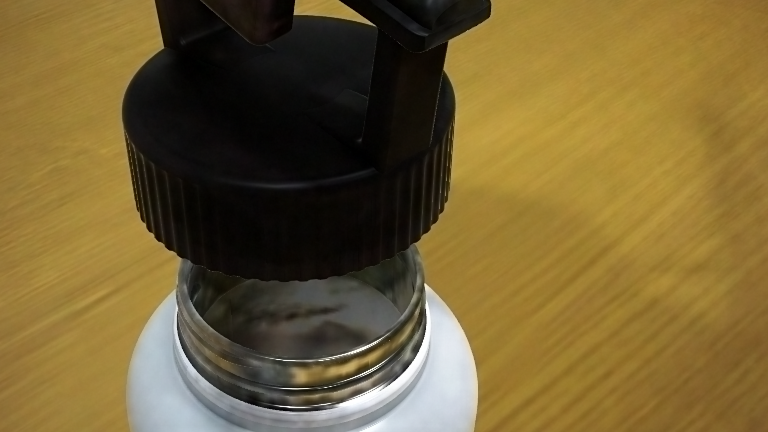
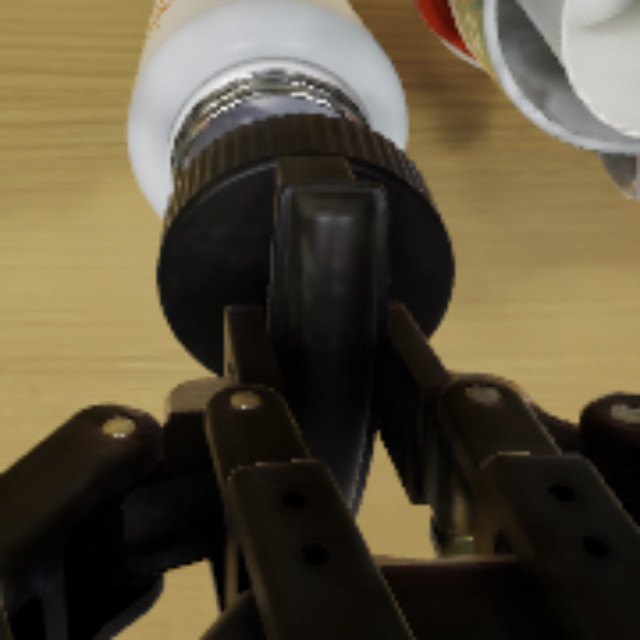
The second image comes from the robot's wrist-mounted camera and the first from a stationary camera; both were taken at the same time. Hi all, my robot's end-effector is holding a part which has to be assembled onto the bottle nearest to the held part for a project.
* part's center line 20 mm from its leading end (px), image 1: [290, 102]
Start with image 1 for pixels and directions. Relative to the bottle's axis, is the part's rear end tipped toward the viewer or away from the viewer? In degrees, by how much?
3.4° away
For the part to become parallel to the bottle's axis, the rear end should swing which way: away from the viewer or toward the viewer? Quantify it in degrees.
3.4° toward
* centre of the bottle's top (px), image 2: [276, 188]
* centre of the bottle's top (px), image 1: [302, 268]
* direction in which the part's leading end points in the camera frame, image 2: [0.05, -0.47, 0.88]
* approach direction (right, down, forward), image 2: [0.04, -0.41, 0.91]
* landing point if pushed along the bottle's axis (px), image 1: [293, 275]
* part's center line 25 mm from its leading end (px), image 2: [305, 292]
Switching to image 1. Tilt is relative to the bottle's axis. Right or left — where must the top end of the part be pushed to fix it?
It must be pushed to the right.
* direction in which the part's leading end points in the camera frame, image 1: [-0.01, 0.79, 0.61]
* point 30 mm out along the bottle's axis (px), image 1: [303, 169]
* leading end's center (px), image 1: [293, 181]
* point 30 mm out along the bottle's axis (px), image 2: [284, 238]
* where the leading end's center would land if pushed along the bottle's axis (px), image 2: [287, 187]
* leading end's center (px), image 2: [296, 234]
